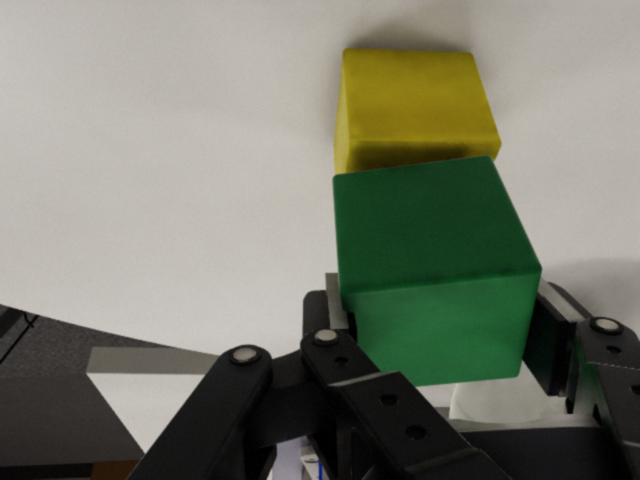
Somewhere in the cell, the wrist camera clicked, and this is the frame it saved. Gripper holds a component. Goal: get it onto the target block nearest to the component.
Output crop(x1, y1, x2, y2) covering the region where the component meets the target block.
crop(260, 100, 590, 430)
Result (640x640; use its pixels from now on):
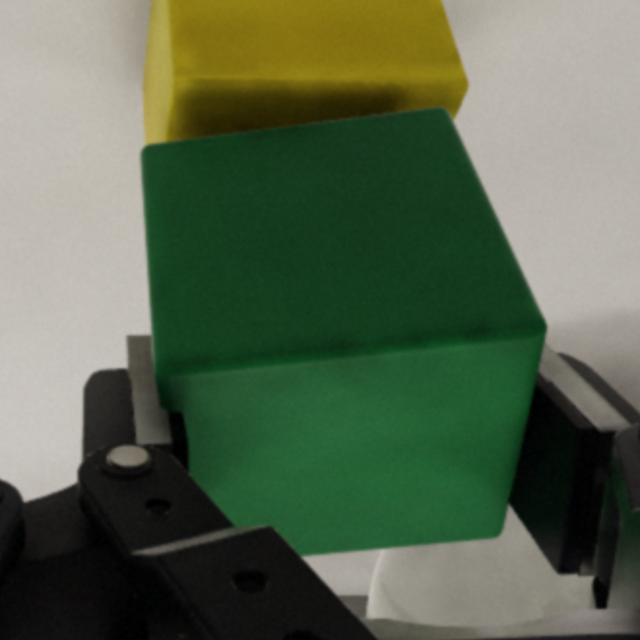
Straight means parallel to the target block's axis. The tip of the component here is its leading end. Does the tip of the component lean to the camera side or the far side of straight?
It leans to the far side, by 10°.
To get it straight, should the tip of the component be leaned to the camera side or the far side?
Lean it 10° to the camera side.
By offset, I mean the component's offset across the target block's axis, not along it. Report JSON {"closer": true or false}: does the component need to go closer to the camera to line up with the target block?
{"closer": true}
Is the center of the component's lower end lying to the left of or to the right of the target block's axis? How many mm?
1.6 mm left
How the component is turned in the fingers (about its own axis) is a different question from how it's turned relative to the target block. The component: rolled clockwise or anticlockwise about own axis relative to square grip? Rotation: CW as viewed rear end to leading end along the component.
anticlockwise
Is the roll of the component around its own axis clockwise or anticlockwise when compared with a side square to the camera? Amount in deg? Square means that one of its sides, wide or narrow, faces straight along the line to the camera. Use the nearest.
8° clockwise
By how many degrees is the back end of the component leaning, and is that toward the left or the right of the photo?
3°, toward the right.
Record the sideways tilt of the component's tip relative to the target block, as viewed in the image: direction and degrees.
Left, 3°
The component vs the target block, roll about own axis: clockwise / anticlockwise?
anticlockwise
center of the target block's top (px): (295, 183)
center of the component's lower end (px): (294, 235)
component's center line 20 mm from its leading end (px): (312, 315)
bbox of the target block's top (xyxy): [149, 77, 474, 266]
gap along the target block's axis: 9.4 mm
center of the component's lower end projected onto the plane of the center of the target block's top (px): (288, 195)
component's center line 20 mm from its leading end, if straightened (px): (309, 329)
